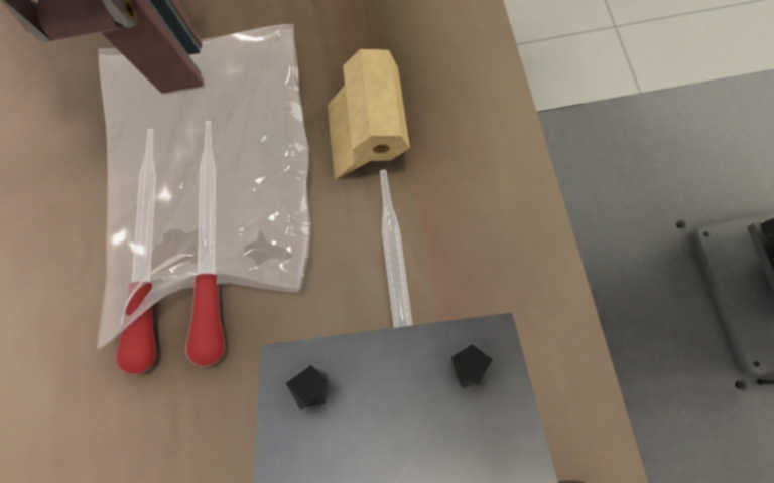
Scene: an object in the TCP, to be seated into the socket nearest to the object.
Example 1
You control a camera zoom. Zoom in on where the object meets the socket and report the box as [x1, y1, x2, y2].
[330, 130, 450, 250]
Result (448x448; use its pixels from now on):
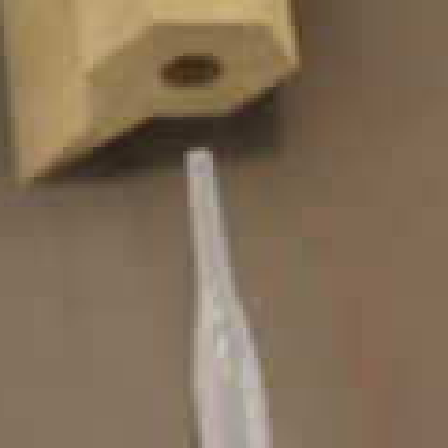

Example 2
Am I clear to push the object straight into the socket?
Yes. It's lined up and straight, so push it straight in.
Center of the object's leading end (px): [198, 154]
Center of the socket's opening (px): [192, 71]
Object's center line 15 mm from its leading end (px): [214, 280]
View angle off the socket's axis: 62.0 degrees
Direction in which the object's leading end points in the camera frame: [-0.12, -0.95, 0.28]
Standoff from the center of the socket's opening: 10.3 mm
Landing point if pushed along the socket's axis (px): [187, 71]
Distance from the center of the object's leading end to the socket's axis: 0.5 mm
